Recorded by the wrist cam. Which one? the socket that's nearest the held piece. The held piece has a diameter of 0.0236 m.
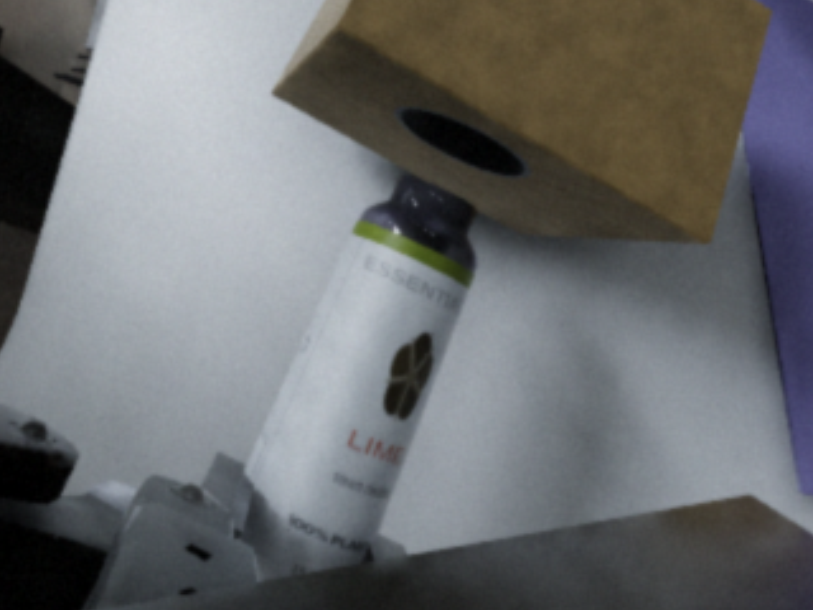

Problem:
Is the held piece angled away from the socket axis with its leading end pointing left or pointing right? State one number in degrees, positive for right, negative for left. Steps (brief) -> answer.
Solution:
Leading end at (437, 193)
50 mm back along its center line: (317, 485)
If it were straight, that would be at (310, 482)
The difference has a component of 7.7 px right
At about 6.27 px/mm, that's 7.7 / 6.27 = 1.2 mm
Its tail end leans asin(1.2 / 50) = 1° that way, so its leading end points left
Answer: -1
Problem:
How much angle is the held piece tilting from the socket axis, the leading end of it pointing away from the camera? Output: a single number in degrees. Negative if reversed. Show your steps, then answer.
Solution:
If it were straight, the held piece would be seen about 80° from end-on
It's seen about 81° from end-on
Its tail end leans 81 - 80 = 1° away from the camera, so its leading end points toward the camera
Answer: -1
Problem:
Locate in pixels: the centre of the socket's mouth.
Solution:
(461, 143)
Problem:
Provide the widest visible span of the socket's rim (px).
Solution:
137 px
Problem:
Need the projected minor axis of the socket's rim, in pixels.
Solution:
34 px
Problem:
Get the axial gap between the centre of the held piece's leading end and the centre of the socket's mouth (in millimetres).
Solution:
11.2 mm
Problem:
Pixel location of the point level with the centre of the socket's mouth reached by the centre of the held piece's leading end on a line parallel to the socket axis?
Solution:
(461, 140)
